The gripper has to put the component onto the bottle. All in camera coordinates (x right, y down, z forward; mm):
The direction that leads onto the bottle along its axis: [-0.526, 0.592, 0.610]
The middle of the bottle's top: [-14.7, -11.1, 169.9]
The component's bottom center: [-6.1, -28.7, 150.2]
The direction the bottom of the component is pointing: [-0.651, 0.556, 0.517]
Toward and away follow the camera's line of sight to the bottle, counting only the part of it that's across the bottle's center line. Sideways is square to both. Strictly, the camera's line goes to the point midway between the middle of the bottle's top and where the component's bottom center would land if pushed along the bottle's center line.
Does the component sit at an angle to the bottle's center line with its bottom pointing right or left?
left

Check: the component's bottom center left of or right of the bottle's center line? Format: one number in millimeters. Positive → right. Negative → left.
-5.9

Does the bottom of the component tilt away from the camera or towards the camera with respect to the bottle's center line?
towards

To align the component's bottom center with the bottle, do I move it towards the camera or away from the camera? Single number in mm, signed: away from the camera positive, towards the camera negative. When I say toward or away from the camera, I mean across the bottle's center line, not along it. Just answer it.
3.1
